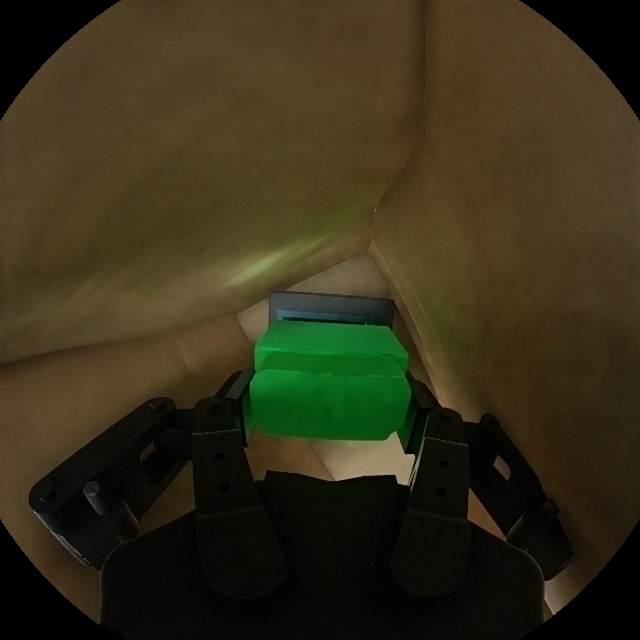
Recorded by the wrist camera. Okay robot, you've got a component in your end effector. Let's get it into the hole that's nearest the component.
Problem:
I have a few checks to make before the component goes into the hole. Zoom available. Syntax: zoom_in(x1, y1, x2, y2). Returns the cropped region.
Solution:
zoom_in(230, 260, 430, 460)
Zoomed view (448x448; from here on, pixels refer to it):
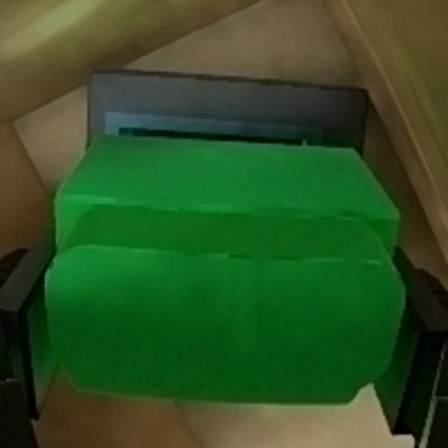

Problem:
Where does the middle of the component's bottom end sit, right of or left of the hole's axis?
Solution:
right

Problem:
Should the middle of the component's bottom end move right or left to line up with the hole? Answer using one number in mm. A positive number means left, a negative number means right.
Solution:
6.4

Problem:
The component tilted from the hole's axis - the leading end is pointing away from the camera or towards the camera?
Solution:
towards

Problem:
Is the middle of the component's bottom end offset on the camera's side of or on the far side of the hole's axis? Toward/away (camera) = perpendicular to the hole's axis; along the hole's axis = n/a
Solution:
camera's side

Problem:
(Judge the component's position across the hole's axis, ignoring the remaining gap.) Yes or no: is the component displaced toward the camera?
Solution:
Yes

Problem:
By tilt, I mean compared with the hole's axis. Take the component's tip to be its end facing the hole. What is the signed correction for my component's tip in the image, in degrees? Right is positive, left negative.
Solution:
7°

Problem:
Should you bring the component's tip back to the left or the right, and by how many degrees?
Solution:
The right, 7°
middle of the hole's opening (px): (205, 221)
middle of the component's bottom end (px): (219, 253)
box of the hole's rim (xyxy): [113, 126, 307, 310]
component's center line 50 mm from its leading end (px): (218, 384)
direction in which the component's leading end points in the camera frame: [0.03, -0.28, 0.96]
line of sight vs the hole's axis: 17°

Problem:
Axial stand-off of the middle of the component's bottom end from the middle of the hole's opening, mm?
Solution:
Hard to tell at this size: about 33 to 54 mm. A closer look would help.
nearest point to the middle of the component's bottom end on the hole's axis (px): (186, 272)
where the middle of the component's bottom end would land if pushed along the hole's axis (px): (231, 206)
